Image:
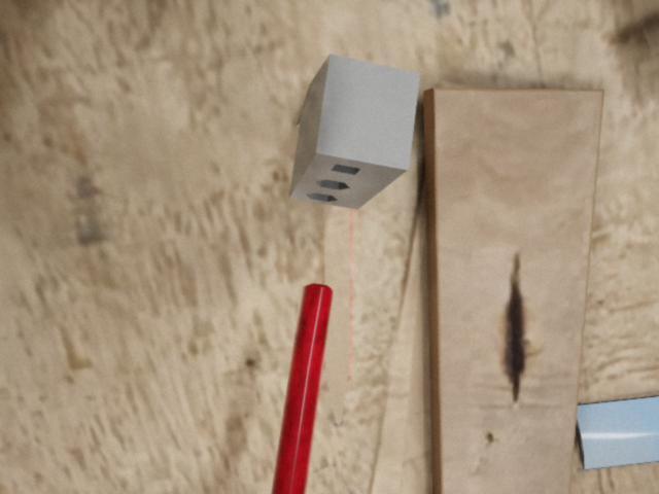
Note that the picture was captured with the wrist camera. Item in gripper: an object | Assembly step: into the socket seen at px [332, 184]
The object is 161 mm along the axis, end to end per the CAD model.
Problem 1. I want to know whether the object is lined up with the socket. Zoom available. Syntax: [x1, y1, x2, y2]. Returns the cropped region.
[200, 110, 550, 460]
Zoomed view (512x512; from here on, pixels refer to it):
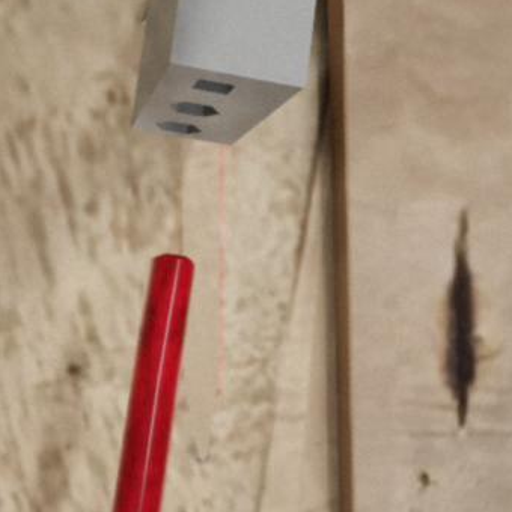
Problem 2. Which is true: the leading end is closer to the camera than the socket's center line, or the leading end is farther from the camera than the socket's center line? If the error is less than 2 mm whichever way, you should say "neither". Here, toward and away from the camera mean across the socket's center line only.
closer
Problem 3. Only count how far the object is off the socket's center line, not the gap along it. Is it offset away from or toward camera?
Toward
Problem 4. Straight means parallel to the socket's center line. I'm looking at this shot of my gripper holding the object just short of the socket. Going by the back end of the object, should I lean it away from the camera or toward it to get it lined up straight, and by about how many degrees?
Away from the camera, 5.6°
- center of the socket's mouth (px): [194, 109]
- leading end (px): [173, 257]
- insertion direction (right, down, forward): [0.13, -0.98, 0.15]
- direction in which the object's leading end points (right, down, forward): [0.14, -0.96, 0.24]
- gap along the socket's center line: 34 mm
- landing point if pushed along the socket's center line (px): [195, 98]
